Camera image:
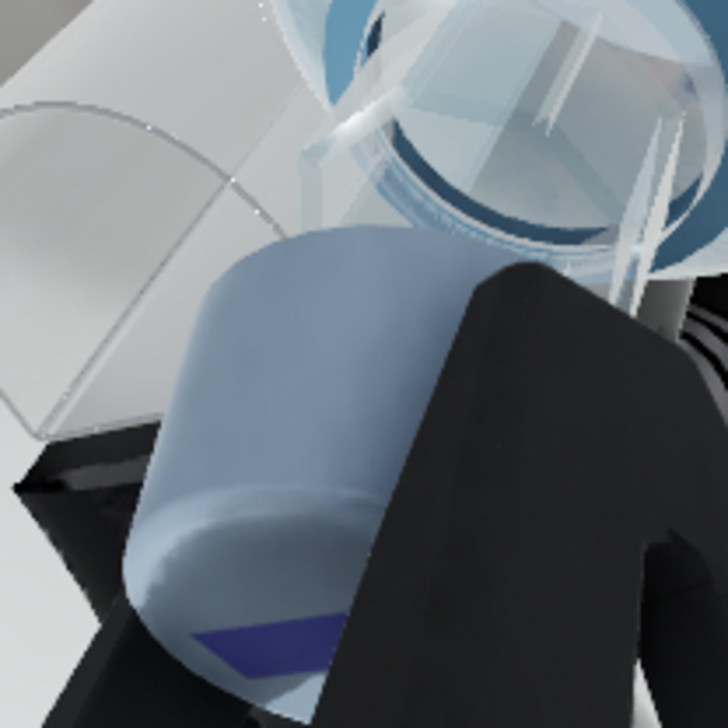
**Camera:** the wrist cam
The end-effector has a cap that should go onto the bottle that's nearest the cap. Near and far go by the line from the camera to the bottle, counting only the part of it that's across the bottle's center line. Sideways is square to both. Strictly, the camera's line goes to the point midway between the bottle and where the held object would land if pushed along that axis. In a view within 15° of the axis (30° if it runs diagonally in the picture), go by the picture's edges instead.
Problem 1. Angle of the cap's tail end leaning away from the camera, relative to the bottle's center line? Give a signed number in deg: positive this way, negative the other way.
6
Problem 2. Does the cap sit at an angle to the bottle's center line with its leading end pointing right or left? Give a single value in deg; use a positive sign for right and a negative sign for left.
-11
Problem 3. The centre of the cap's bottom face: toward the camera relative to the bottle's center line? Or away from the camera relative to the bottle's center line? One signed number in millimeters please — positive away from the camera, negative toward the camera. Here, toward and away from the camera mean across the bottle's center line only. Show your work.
Leading end at (417, 392), bottle at (462, 249)
Gap along the axis ≈ 5.7 mm
Pushed straight on, it lands at (445, 334)
Its miss has a component of 83.7 px away from the camera
Scale that way ≈ 12.03 px/mm
Offset = 83.7 / 12.03 = 7.0 mm
=> 7.0
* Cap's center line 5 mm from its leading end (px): (403, 458)
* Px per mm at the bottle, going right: 16.6
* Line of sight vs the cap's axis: 53°
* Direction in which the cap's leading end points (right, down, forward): [0.15, -0.79, 0.60]
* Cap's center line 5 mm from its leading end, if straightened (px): (390, 447)
